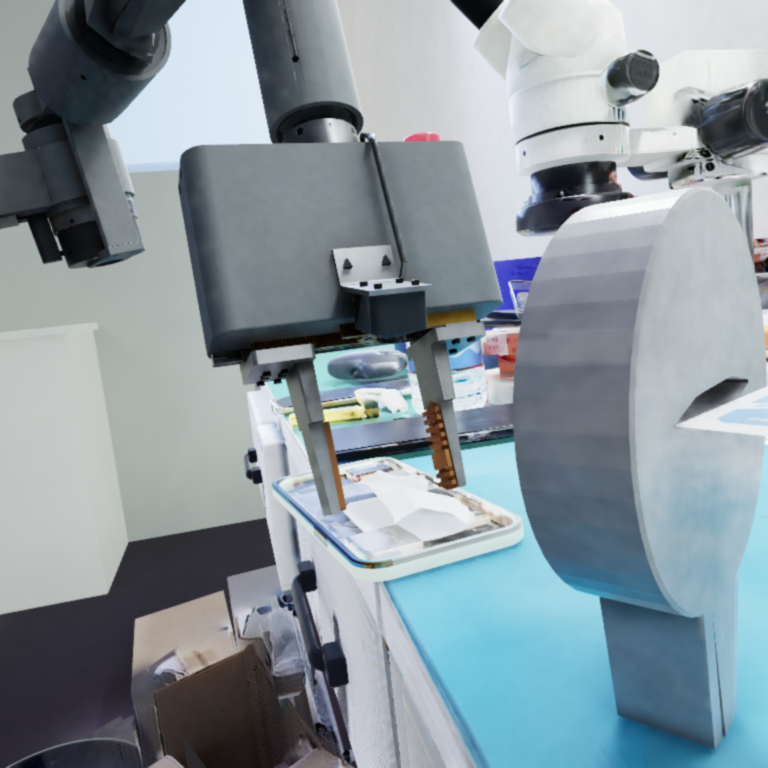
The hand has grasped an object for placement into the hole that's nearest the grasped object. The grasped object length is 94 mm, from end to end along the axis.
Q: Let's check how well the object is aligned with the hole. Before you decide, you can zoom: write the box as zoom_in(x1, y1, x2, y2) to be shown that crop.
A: zoom_in(528, 270, 768, 510)
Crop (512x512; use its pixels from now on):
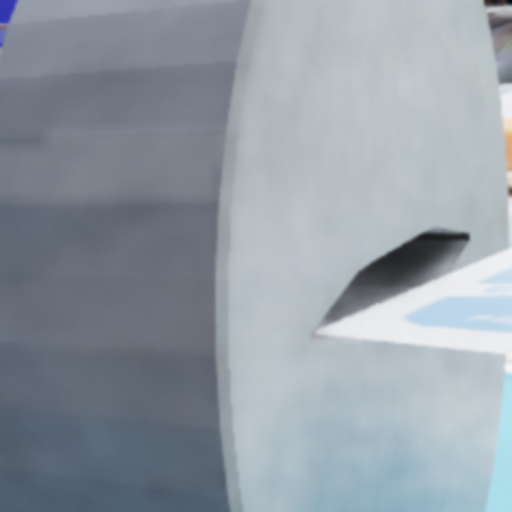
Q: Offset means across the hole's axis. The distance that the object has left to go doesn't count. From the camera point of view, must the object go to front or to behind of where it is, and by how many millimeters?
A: To behind, 10 mm
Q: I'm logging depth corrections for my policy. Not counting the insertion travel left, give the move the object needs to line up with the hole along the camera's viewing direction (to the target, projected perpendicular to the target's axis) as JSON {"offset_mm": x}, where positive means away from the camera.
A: {"offset_mm": 10}
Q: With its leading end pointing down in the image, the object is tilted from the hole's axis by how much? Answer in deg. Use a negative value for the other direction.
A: -3
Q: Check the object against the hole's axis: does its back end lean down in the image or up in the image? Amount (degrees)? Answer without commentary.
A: down, 3 degrees
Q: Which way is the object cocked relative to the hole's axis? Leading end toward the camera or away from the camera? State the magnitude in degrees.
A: away, 8 degrees
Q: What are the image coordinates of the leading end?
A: (437, 279)
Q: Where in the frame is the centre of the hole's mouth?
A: (400, 280)
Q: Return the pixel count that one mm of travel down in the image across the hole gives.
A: 10.4
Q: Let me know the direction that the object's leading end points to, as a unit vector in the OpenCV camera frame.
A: [-0.64, -0.06, 0.76]
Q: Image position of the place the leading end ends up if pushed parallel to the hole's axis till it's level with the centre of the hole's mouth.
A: (366, 277)
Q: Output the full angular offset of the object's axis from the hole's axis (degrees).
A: 8 degrees
